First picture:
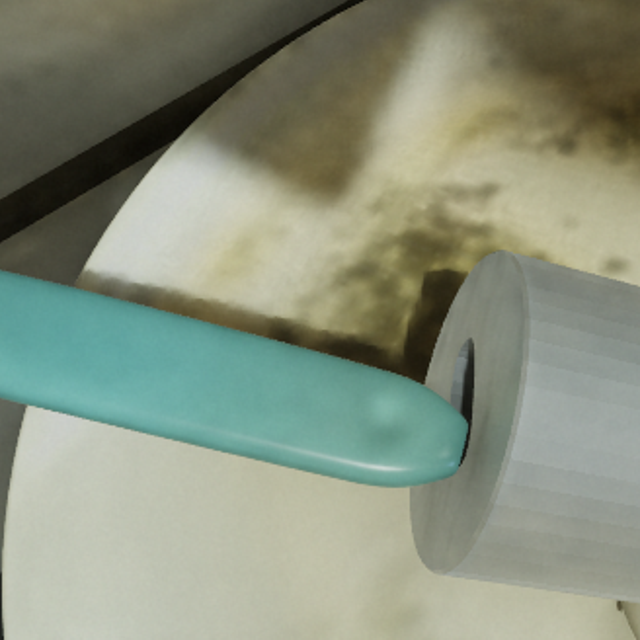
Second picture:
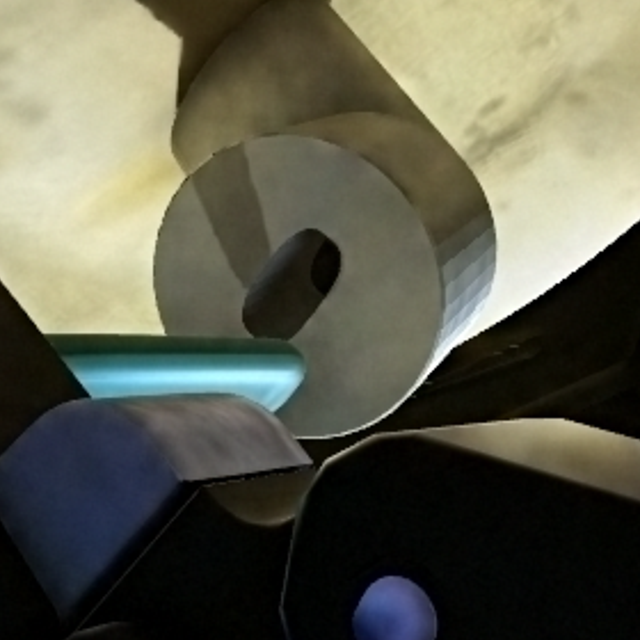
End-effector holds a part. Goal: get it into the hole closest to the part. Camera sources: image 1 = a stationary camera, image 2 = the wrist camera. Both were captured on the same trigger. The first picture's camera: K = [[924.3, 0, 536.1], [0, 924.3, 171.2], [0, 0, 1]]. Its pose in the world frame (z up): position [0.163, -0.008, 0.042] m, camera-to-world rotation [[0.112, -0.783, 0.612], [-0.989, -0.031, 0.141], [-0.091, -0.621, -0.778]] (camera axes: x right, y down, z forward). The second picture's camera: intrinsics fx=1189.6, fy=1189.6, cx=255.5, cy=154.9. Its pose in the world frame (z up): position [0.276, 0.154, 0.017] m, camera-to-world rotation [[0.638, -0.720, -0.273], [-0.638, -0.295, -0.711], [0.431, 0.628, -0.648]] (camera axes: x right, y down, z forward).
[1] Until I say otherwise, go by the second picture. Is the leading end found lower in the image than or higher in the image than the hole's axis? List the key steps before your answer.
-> Leading end at (286, 382), hole at (290, 287)
Gap along the axis ≈ 2.3 mm
Pushed straight in, it lands at (292, 378)
Its miss has a component of 90.0 px toward the bottom of the picture
Scale that way ≈ 6.57 px/mm
Offset = 90.0 / 6.57 = 13.7 mm
Final answer: Lower
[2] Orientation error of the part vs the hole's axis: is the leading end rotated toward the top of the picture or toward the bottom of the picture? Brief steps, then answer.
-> Leading end at (286, 382)
30 mm back along its center line: (185, 389)
If it were straight, that would be at (198, 453)
The difference has a component of 58.9 px toward the top of the picture
At about 7.76 px/mm, that's 58.9 / 7.76 = 7.6 mm
Its tail end leans asin(7.6 / 30) = 15° that way, so its leading end points toward the bottom of the picture
Final answer: Down
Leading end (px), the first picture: (463, 448)
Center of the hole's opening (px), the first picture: (461, 402)
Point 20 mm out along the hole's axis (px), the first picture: (326, 375)
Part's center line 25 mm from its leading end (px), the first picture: (276, 401)
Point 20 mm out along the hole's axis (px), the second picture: (235, 320)
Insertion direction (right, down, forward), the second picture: [0.39, -0.12, 0.91]
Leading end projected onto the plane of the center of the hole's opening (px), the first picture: (479, 451)
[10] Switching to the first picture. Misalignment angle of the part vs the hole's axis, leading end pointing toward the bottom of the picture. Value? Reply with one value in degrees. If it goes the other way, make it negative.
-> 3
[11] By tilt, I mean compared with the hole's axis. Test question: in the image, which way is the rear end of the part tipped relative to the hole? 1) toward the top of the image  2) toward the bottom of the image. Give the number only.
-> 1
